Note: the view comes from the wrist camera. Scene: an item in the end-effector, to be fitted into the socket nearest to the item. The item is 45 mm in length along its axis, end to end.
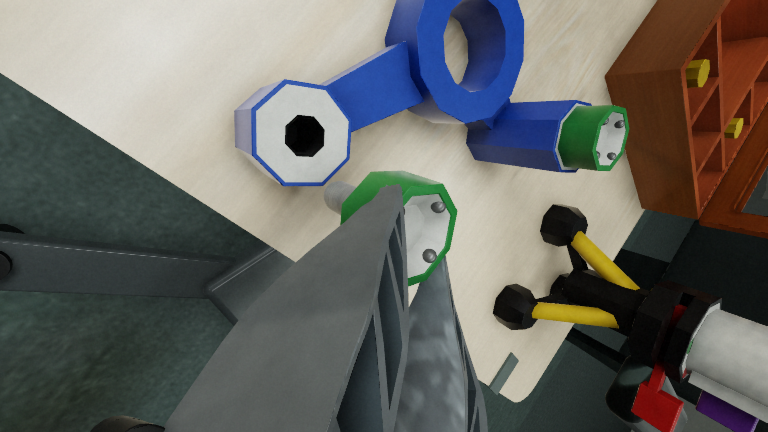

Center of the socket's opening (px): (305, 136)
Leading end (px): (334, 194)
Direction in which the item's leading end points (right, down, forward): [-0.62, -0.32, 0.71]
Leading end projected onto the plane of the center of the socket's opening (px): (328, 191)
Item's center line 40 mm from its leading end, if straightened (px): (392, 222)
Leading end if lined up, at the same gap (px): (310, 137)

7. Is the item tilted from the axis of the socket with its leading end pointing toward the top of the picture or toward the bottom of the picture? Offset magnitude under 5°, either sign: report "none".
none

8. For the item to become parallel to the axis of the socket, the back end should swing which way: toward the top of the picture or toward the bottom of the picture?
Up

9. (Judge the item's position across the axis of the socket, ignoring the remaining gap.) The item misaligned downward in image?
Yes

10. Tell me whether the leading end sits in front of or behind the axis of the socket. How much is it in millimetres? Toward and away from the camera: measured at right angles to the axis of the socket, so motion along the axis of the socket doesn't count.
Behind, 15.2 mm

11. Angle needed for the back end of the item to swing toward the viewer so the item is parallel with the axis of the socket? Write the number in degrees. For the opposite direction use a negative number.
9
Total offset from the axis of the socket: 22.2 mm
